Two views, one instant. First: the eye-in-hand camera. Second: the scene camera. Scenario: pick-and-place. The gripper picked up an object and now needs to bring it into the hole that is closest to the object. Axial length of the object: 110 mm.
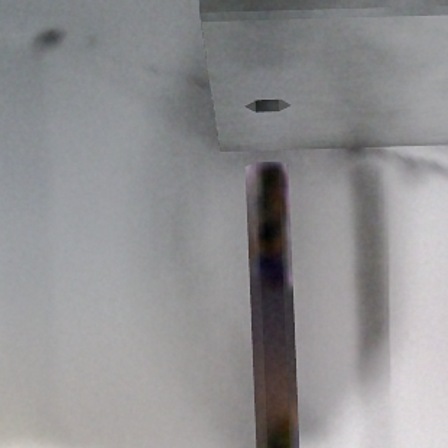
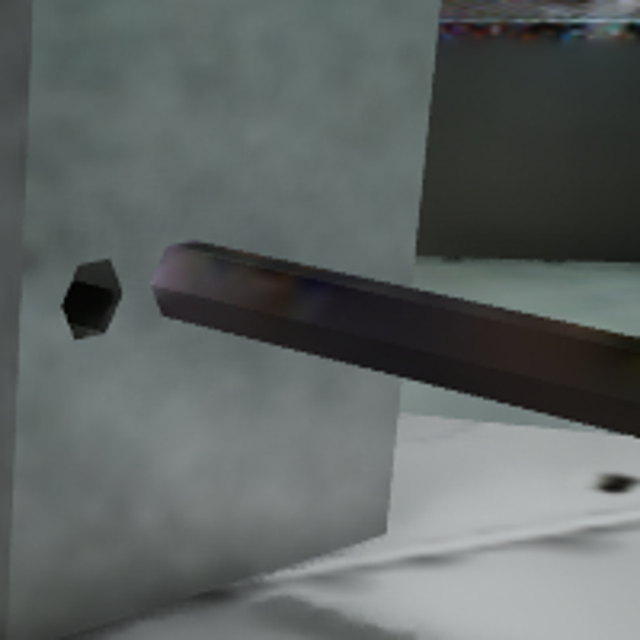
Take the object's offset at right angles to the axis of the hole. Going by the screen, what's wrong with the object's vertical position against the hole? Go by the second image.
It's high
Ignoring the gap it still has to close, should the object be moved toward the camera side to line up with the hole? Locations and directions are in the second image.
No
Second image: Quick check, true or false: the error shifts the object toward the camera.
True
